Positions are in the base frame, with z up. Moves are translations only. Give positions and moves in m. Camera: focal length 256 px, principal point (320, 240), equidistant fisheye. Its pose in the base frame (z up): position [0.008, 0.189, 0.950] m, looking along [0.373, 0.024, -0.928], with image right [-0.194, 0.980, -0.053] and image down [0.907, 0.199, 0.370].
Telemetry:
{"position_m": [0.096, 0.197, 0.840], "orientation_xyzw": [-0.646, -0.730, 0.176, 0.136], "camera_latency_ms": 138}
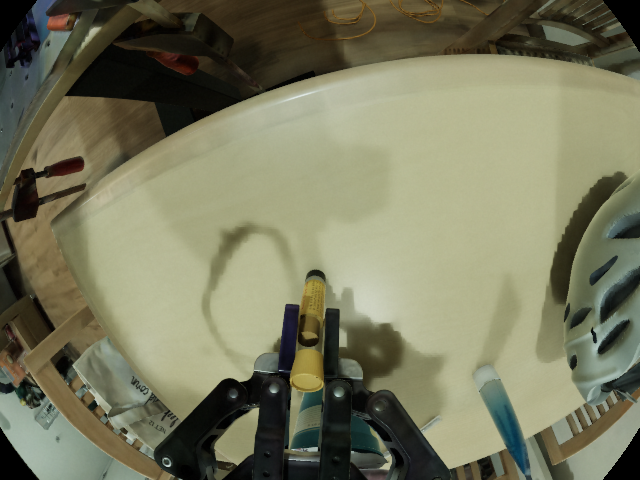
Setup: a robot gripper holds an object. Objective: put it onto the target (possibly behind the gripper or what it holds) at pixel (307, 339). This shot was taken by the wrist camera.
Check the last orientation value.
[-0.646, -0.730, 0.176, 0.136]
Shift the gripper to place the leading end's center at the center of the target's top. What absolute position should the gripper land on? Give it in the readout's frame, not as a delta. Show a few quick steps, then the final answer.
Now at [0.096, 0.197, 0.840]
Move by [0.000, -0.002, -0.013]
x: 0.096 + 0.000 = 0.096
y: 0.197 - 0.002 = 0.195
z: 0.840 - 0.013 = 0.827
Final answer: [0.096, 0.195, 0.827]
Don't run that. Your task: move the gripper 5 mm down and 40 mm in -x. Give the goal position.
[0.056, 0.197, 0.835]
